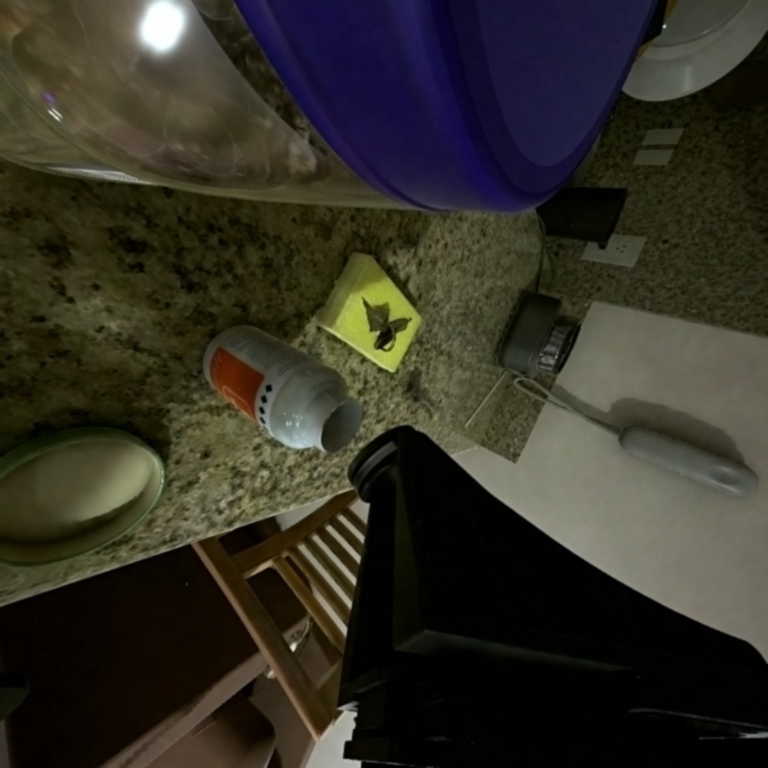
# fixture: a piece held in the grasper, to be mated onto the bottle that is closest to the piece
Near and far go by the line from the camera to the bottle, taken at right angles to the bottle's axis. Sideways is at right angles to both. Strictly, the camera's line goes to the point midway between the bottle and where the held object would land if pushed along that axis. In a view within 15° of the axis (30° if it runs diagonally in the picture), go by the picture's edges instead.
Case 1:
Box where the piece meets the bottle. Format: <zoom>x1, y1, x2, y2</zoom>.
<zoom>290, 370, 460, 540</zoom>
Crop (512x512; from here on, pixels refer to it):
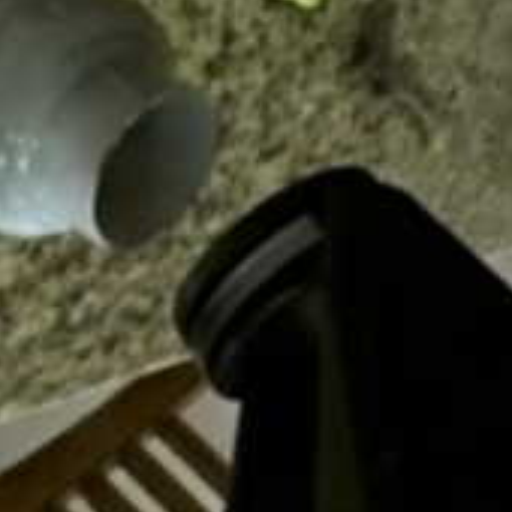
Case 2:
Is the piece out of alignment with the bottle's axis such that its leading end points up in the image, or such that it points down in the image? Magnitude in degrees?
19 deg up
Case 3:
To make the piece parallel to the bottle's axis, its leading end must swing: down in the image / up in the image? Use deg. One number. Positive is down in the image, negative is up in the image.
19
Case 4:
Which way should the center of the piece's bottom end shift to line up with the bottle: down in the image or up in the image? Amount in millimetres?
0.5 mm up
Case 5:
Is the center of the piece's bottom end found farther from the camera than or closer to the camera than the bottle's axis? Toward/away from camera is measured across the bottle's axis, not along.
farther
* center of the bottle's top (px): (159,171)
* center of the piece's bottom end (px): (278,252)
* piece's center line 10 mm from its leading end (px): (313,300)
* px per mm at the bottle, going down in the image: 5.9
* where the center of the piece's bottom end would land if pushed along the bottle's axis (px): (172,183)
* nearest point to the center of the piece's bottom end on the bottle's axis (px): (267,241)
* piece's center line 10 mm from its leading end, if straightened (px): (326,283)
